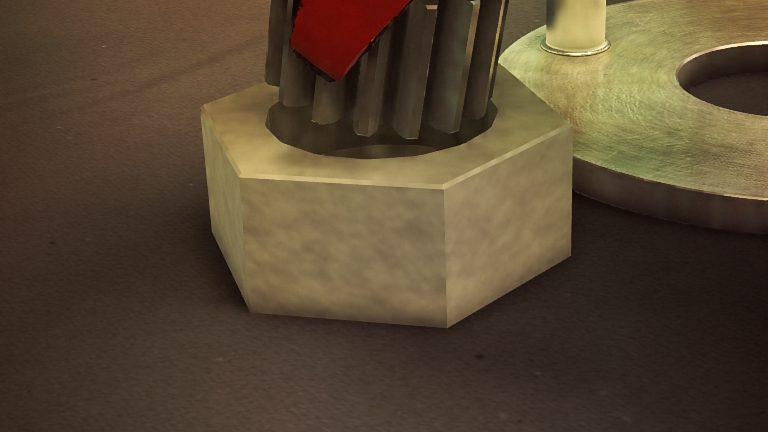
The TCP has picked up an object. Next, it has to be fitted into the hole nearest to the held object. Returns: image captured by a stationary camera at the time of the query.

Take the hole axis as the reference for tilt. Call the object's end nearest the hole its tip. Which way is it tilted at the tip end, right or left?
left

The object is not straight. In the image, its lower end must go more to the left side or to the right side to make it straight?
right

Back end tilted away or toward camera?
toward

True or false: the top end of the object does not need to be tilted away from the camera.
False

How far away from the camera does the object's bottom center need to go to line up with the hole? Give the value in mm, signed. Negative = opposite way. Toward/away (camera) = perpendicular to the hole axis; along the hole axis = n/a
0
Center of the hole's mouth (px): [381, 113]
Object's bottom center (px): [378, 84]
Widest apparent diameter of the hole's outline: 232 px
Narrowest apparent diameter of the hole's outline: 84 px
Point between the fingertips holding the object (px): [378, 34]
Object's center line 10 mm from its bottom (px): [384, 35]
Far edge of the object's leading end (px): [378, 36]
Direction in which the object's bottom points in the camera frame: [-0.12, 0.85, 0.52]
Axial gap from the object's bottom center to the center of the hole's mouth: 6 mm
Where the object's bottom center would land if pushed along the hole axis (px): [379, 113]
